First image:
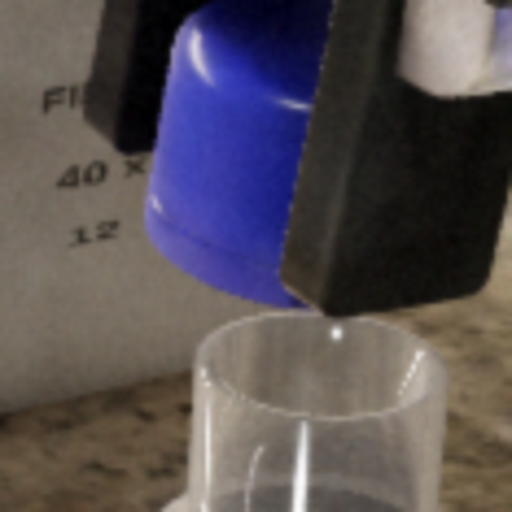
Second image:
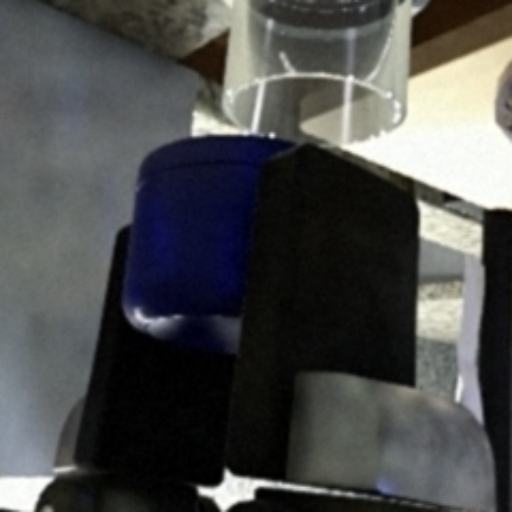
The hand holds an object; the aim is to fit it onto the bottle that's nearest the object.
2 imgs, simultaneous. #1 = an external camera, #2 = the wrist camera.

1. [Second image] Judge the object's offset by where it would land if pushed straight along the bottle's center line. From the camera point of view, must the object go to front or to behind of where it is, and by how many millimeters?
To front, 6 mm
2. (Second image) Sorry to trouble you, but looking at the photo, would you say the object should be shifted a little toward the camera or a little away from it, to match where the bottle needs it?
toward
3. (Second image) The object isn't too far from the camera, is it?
Yes, it is.
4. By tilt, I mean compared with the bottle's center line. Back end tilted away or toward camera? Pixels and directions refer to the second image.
toward
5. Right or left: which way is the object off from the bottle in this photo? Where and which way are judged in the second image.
It's off to the left.
